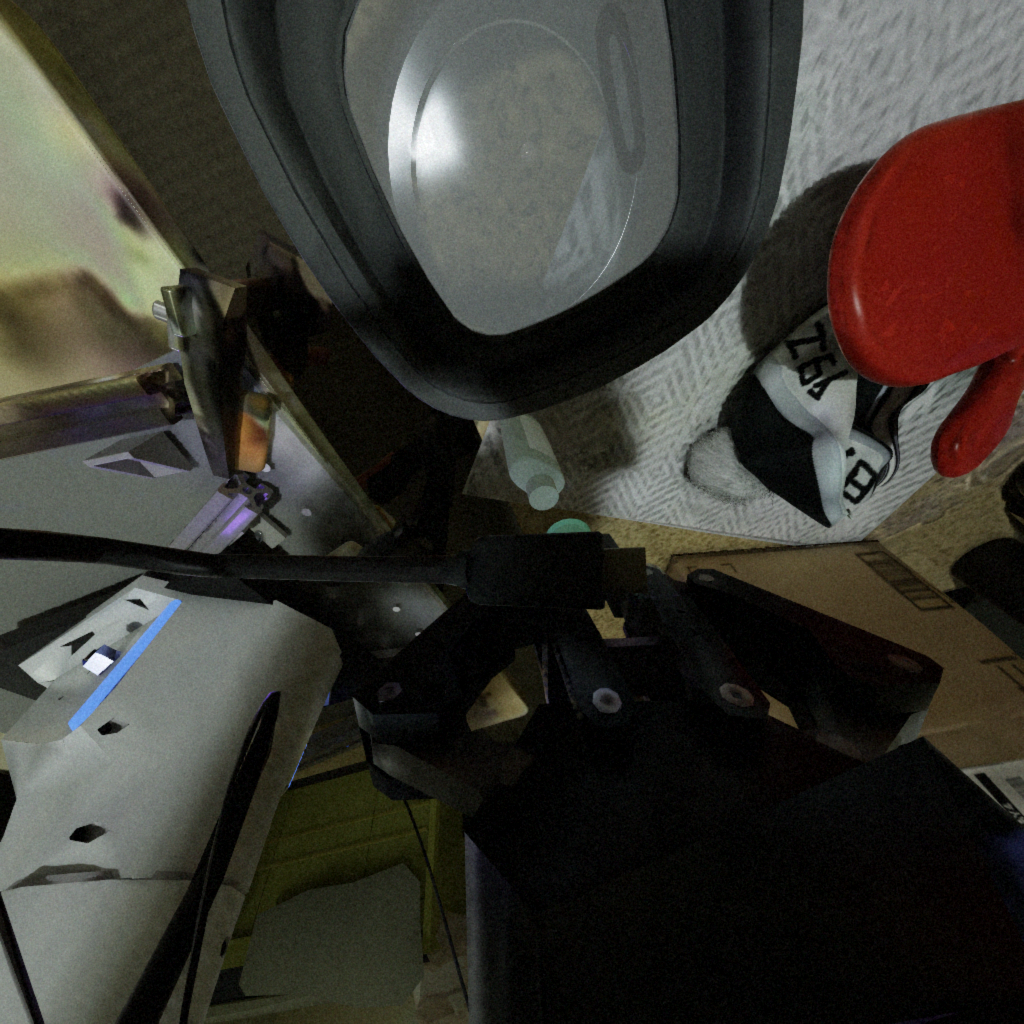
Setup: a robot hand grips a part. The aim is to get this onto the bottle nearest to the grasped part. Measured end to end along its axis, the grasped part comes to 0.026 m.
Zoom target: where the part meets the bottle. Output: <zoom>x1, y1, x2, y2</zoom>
<zoom>510, 450, 620, 560</zoom>
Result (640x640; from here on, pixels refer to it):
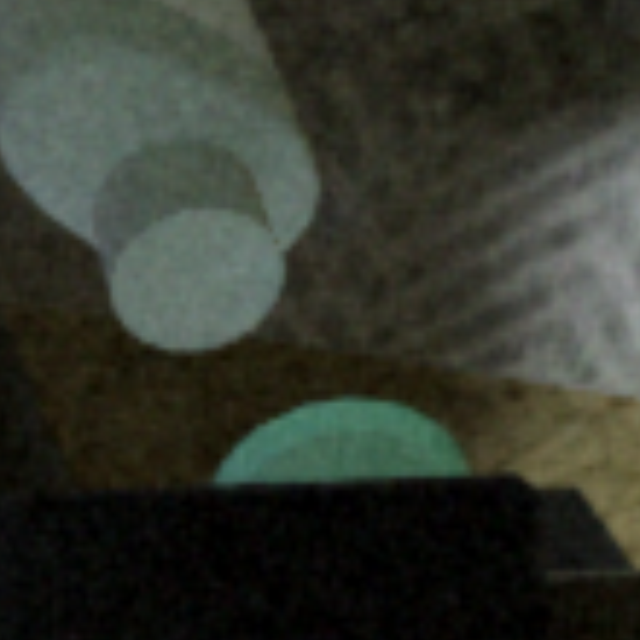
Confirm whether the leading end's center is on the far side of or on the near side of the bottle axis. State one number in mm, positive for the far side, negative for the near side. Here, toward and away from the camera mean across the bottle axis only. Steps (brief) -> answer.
Leading end at (337, 498), bottle at (197, 282)
Gap along the axis ≈ 37.5 mm
Pushed straight on, it lands at (249, 249)
Its miss has a component of 14.2 px to the near side
Scale that way ≈ 7.99 px/mm
Offset = 14.2 / 7.99 = 1.8 mm
Answer: -1.8
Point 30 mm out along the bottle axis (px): (257, 477)
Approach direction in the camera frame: [-0.11, -0.61, 0.79]
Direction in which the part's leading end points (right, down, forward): [-0.05, -0.62, 0.79]
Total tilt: 3°
